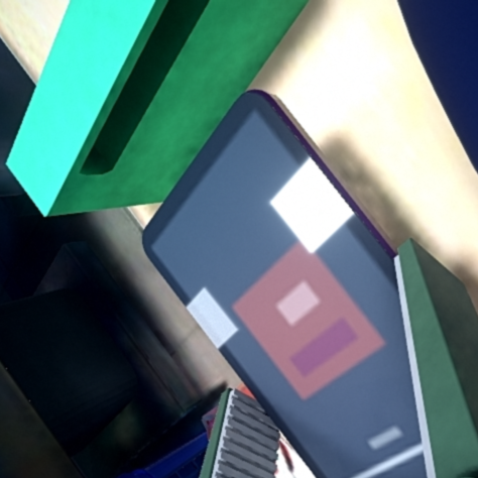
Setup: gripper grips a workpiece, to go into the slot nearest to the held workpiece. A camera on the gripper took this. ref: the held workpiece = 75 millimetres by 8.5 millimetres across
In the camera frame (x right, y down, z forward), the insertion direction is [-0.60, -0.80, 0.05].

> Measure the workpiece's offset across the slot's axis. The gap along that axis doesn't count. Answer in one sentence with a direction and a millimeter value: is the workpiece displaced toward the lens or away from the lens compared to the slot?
It is displaced 5 mm away from the lens.
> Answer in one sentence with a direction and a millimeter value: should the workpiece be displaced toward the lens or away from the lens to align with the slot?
It should be displaced 5 mm toward the lens.
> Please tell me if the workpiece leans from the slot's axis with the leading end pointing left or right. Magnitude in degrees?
Left, 1°
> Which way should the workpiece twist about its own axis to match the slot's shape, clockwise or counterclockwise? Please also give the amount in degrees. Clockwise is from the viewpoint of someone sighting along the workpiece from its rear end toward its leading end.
Counterclockwise, 1°
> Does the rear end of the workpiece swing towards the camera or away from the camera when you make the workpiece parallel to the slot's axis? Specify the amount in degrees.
Towards, 1°
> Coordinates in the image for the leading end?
(191, 167)
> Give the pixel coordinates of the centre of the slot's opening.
(142, 87)
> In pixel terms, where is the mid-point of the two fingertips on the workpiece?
(328, 330)
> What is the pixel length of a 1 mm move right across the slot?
3.1
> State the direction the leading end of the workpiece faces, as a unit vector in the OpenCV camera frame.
[-0.61, -0.79, 0.04]
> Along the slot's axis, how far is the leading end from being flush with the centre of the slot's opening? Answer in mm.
28 mm
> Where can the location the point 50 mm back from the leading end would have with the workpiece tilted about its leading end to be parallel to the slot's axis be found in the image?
(282, 287)
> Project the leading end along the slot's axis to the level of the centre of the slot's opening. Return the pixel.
(141, 101)
